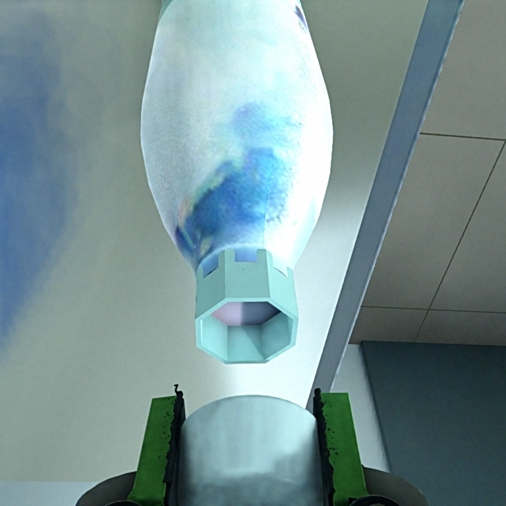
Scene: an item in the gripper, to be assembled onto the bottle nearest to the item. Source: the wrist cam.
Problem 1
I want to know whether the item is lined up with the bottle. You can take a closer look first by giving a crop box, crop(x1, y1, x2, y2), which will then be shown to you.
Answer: crop(110, 196, 420, 506)
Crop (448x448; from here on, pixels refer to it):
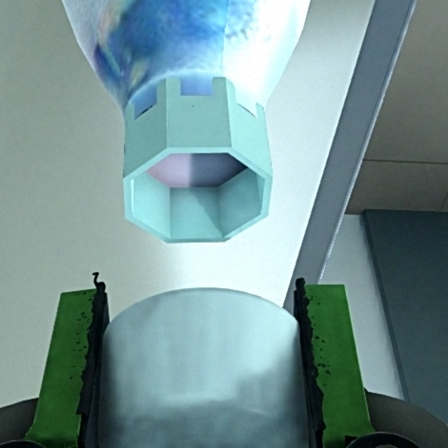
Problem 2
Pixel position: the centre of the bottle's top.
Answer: [197, 197]
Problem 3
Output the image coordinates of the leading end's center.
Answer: [203, 340]
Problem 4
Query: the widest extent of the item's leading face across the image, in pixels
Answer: 201
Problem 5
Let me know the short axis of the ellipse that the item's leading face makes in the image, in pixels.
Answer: 108
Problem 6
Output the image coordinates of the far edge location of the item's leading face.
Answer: [206, 390]
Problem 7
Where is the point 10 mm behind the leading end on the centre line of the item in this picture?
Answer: [204, 395]
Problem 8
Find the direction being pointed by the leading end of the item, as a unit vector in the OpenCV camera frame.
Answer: [-0.01, -0.68, 0.74]
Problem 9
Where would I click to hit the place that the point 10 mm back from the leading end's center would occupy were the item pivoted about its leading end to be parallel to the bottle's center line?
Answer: [206, 395]
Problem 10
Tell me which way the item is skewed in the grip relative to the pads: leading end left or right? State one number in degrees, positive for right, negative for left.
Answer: 0
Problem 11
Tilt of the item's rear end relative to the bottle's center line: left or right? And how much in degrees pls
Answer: 2° left
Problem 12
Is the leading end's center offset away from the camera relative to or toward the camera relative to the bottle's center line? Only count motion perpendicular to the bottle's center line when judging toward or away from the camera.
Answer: Away
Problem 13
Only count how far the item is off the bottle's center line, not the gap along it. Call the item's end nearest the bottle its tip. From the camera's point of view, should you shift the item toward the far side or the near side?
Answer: The near side
